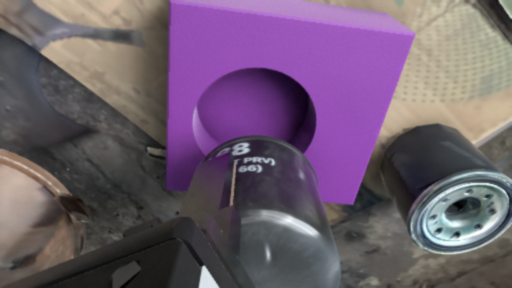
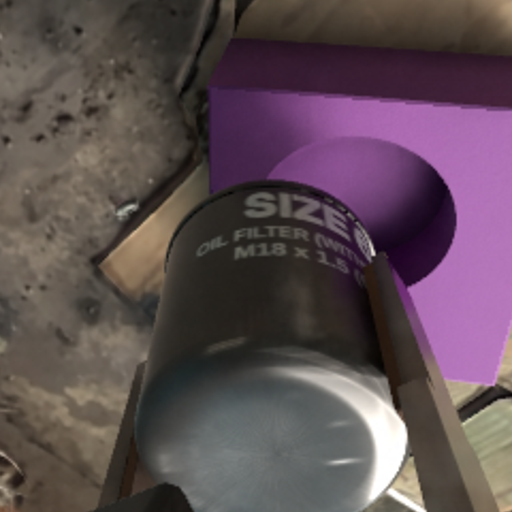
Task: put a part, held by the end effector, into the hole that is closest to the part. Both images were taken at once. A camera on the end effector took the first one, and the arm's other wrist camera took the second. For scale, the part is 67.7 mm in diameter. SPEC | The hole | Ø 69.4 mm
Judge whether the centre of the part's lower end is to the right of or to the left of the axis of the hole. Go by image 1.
Left

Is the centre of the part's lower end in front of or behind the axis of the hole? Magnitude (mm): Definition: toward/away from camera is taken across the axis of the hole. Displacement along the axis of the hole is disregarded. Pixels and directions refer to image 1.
Behind, 26.5 mm

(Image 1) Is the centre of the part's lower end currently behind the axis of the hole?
Yes

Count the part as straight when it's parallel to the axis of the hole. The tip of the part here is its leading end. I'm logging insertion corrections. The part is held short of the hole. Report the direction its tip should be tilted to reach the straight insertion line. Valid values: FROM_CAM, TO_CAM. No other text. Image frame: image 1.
TO_CAM

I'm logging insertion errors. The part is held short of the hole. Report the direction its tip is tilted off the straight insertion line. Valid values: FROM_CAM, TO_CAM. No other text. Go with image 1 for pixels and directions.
FROM_CAM

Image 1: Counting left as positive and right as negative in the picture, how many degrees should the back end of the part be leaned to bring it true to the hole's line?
-1.5°

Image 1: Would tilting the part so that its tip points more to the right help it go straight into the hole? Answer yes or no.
no
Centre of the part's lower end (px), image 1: [255, 190]
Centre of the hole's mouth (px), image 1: [254, 126]
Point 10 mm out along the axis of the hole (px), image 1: [255, 135]
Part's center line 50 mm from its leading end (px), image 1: [256, 252]
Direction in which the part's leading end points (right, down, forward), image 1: [-0.01, -0.41, 0.91]
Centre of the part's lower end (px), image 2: [270, 266]
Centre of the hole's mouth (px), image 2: [353, 222]
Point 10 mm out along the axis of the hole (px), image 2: [353, 240]
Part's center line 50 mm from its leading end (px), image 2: [273, 389]
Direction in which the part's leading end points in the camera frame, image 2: [0.01, -0.43, 0.90]
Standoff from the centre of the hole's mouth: 24.2 mm
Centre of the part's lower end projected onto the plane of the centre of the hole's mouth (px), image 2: [278, 222]
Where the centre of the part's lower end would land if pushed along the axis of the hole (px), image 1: [253, 165]

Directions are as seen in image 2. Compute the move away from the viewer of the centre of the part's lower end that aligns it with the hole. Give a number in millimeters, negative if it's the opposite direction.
-3.3

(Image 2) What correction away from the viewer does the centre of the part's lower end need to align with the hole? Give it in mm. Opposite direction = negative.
-3.3

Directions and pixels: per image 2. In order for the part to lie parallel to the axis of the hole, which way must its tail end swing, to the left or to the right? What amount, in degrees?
Left, 7.6°

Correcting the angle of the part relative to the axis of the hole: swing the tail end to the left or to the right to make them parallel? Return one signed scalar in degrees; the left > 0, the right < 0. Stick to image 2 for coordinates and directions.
7.6

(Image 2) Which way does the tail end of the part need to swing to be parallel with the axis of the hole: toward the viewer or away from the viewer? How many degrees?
Away, 3.3°

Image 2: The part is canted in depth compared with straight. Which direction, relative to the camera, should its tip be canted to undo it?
Toward the camera
